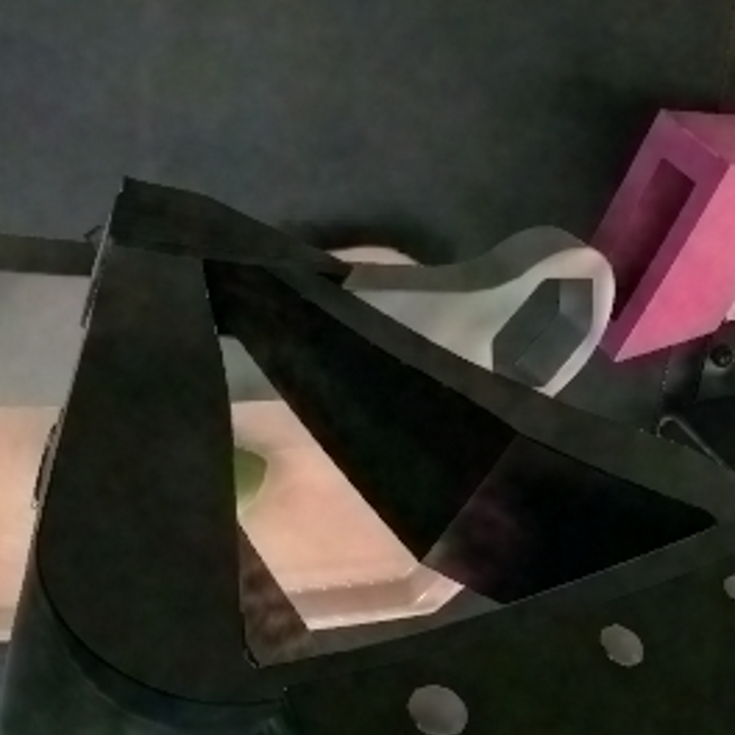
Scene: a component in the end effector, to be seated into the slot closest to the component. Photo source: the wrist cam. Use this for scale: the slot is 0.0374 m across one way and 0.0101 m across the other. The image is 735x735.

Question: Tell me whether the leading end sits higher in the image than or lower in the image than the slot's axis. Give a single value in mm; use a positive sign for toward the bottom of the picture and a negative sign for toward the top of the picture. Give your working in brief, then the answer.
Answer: Leading end at (587, 321), slot at (639, 242)
Gap along the axis ≈ 14.9 mm
Pushed straight in, it lands at (631, 311)
Its miss has a component of 66.3 px toward the bottom of the picture
Scale that way ≈ 4.63 px/mm
Offset = 66.3 / 4.63 = 14.3 mm
Answer: +14.3
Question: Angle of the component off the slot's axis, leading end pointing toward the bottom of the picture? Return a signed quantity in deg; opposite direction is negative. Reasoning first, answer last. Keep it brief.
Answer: Leading end at (587, 321)
50 mm back along its center line: (399, 326)
If it were straight, that would be at (389, 361)
The difference has a component of 33.9 px toward the top of the picture
At about 6.14 px/mm, that's 33.9 / 6.14 = 5.5 mm
Its back end leans asin(5.5 / 50) = 6° that way, so its leading end points toward the bottom of the picture
Answer: +6
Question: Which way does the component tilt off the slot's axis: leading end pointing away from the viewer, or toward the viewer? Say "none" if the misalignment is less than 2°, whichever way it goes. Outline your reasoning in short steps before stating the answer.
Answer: If it were straight, the component would be seen about 41° from end-on
It's seen about 37° from end-on
Its back end leans 41 - 37 = 4° toward the viewer, so its leading end points away from the viewer
Answer: Away
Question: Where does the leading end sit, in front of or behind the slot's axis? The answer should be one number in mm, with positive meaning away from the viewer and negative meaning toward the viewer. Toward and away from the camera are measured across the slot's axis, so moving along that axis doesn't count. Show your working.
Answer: Leading end at (587, 321), slot at (639, 242)
Gap along the axis ≈ 14.9 mm
Pushed straight in, it lands at (631, 311)
Its miss has a component of 18.9 px away from the viewer
Scale that way ≈ 3.68 px/mm
Offset = 18.9 / 3.68 = 5.1 mm
Answer: +5.1
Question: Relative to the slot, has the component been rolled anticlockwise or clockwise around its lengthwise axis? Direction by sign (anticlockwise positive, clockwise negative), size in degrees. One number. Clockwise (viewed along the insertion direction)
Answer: +11
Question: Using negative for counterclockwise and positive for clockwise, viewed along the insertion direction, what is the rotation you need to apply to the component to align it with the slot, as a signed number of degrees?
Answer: +11°
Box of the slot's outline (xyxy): [586, 156, 696, 323]
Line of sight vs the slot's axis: 37°
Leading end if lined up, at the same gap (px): (595, 248)
